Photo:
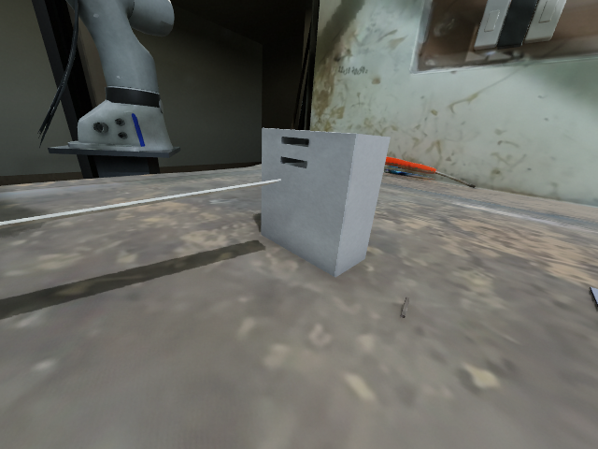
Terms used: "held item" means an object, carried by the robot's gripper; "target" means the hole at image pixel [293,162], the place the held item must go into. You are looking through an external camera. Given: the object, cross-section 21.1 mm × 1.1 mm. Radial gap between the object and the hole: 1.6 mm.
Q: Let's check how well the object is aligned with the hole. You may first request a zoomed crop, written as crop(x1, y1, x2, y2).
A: crop(130, 50, 370, 290)
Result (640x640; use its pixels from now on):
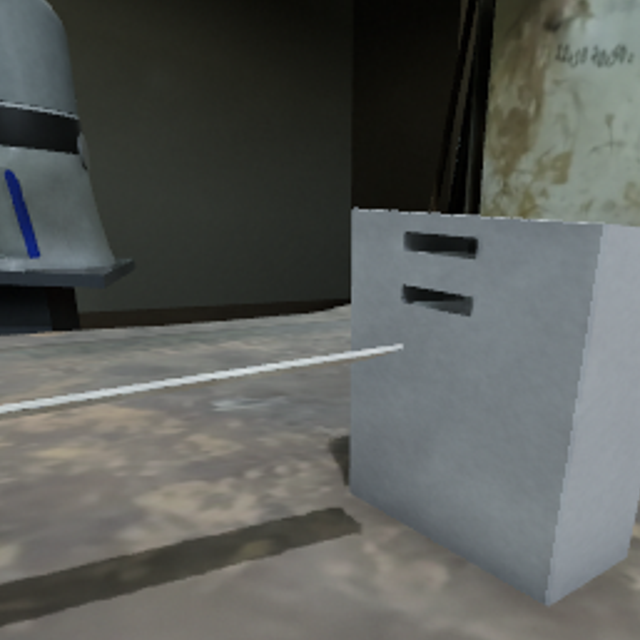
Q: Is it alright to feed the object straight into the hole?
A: No. Tilt the object's tail end 2.8° toward the top of the picture and 10.9° nearer to the camera, pivoting on its leading end. Twist it 19.4° clockwise, as seen from its tail end. Shift the object 10.8 mm toward the top of the picture and 3.9 mm further from the camera. Then slide it straight in.
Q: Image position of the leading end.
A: (380, 353)
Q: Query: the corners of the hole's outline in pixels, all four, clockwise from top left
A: (402, 284), (473, 297), (471, 317), (401, 302)
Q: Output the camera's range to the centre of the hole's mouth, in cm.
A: 14.7 cm
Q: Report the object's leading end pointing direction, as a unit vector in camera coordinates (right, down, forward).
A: [0.82, -0.24, 0.51]
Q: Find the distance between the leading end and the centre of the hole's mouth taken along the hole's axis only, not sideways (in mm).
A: 21.0 mm
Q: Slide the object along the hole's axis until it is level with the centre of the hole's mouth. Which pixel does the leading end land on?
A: (449, 345)
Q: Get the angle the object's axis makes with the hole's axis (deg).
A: 11.2°
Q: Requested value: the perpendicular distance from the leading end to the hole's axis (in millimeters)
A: 11.4 mm
